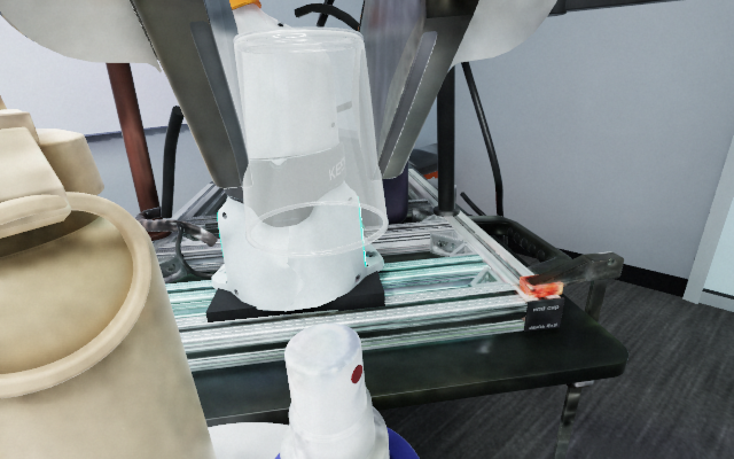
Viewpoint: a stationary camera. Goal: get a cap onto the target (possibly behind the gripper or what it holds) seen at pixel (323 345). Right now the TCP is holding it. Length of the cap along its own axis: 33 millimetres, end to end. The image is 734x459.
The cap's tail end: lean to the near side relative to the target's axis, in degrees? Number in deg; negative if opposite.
1
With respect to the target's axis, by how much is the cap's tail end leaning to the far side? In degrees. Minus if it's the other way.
-1
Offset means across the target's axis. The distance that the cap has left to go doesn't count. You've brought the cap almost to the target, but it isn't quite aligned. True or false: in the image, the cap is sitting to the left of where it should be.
False
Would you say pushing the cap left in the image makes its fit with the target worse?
No
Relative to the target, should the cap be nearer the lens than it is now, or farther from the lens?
Farther
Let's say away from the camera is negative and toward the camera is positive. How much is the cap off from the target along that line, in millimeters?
+1 mm
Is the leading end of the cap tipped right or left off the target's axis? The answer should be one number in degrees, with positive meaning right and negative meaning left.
0
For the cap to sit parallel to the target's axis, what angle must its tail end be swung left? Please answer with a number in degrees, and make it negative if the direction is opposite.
0
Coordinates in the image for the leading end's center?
x=318, y=226
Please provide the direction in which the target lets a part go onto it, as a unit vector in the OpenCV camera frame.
[0.05, 0.93, 0.37]
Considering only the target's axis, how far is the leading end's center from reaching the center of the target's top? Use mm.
30 mm
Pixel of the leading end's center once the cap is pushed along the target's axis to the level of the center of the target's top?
x=331, y=348
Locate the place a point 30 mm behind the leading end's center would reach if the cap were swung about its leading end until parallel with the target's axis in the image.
x=299, y=57
